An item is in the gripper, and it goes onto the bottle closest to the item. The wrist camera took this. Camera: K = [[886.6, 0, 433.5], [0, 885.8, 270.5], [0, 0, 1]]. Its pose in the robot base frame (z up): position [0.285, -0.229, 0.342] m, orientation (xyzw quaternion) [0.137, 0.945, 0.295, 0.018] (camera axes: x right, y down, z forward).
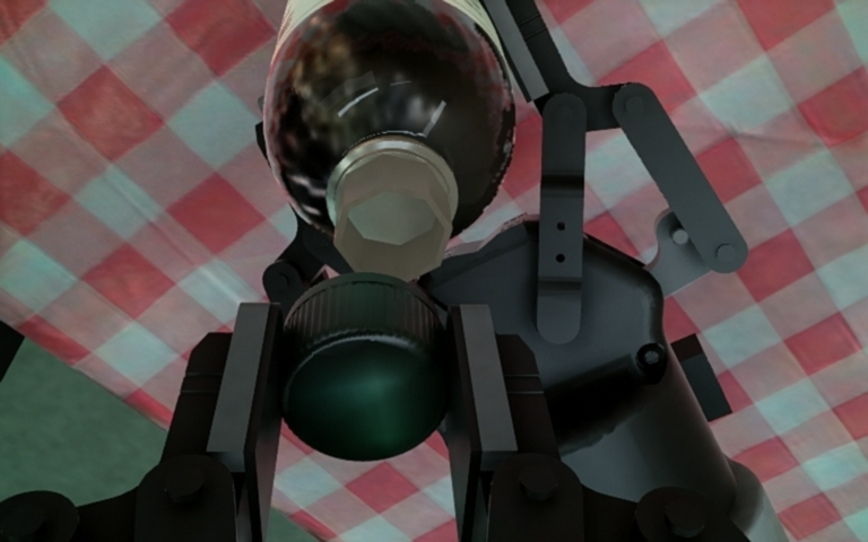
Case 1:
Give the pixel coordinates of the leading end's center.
(364, 340)

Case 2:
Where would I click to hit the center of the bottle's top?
(392, 236)

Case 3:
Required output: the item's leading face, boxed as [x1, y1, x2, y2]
[283, 271, 445, 403]

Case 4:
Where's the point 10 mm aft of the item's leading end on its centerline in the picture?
(364, 373)

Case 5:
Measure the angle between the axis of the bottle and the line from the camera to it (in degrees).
32.1

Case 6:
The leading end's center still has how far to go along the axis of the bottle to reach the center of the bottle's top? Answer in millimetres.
26.5 mm

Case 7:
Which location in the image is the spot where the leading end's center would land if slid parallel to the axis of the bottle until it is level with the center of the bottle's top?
(366, 260)

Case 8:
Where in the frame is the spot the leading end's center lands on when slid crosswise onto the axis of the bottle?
(394, 314)

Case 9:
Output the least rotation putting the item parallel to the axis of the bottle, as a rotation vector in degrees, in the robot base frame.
[-3, 2, 0]

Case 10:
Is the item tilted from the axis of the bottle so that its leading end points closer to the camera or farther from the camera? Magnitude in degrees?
3.3° farther

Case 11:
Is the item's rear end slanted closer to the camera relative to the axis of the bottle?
yes

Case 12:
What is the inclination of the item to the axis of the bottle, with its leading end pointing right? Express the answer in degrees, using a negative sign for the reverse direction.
-0.7

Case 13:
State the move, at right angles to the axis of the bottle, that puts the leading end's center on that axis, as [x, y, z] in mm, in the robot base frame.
[-6.9, -4.0, 0.0]

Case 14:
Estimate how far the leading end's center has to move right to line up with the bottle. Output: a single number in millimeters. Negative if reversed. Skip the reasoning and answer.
5.4

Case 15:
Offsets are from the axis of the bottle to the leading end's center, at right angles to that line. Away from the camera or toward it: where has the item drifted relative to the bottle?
Away from it

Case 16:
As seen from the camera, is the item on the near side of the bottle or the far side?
far

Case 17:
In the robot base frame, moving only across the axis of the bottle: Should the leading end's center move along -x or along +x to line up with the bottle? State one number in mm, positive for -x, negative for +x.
6.9

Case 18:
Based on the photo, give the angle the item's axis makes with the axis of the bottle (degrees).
3.4
